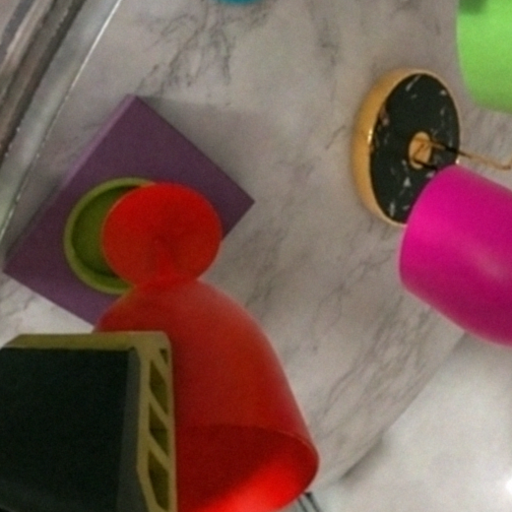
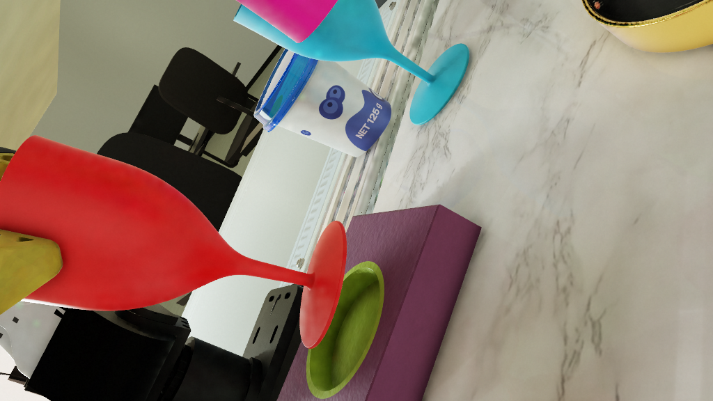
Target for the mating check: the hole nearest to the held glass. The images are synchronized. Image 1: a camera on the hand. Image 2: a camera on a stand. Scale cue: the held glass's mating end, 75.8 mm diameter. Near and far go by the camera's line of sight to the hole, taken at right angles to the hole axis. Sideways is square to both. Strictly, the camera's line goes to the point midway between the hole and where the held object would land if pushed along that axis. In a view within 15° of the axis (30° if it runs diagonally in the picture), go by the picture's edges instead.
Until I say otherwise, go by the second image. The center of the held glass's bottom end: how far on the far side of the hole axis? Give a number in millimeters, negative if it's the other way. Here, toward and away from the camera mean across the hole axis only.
-6.2
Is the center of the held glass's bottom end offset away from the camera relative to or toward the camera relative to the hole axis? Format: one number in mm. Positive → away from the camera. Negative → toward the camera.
-6.2
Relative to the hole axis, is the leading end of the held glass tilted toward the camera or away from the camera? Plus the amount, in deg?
4.9 deg toward
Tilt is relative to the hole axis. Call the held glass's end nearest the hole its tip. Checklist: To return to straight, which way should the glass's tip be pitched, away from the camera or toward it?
The tip should be pitched 4.9° away from the camera.
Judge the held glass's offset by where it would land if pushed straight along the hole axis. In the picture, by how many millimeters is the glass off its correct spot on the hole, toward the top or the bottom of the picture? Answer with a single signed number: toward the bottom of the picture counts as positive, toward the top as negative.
-18.7 mm
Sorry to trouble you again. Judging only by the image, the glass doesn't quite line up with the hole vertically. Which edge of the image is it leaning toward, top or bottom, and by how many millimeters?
Top, 18.7 mm
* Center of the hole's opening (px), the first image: (127, 239)
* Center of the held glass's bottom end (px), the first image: (161, 239)
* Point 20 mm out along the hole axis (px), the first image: (133, 251)
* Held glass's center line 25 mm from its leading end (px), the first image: (164, 260)
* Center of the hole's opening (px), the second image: (342, 326)
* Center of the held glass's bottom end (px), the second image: (323, 283)
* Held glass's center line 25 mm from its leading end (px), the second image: (282, 274)
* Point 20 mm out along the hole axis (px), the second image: (314, 314)
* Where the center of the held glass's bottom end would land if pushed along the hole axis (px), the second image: (359, 299)
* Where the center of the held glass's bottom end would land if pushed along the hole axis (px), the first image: (152, 225)
